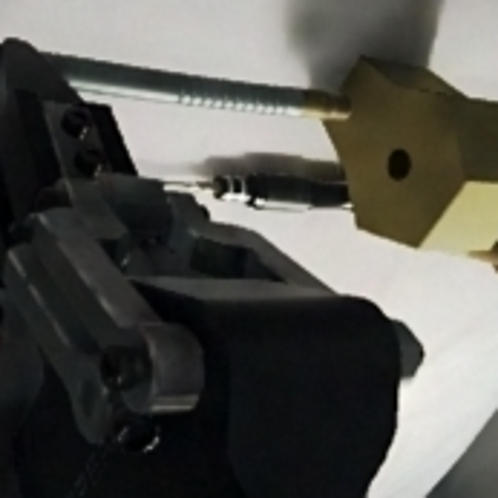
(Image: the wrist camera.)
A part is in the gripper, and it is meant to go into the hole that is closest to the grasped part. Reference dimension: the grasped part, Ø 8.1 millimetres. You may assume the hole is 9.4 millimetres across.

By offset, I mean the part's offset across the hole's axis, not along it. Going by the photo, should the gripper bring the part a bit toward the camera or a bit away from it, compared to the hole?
A bit toward the camera, 4.0 mm.

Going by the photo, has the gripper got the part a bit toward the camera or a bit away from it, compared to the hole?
A bit away from the camera, 4.0 mm.

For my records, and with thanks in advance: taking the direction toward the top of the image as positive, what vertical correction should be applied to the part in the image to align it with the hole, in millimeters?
-14.7 mm

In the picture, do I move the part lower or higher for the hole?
Move it lower in the picture.

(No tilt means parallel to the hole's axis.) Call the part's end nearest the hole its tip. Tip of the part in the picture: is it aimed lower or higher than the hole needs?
higher

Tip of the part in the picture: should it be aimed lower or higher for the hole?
lower

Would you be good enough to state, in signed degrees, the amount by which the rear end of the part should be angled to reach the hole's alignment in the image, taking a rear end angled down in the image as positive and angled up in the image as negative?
-2.6°
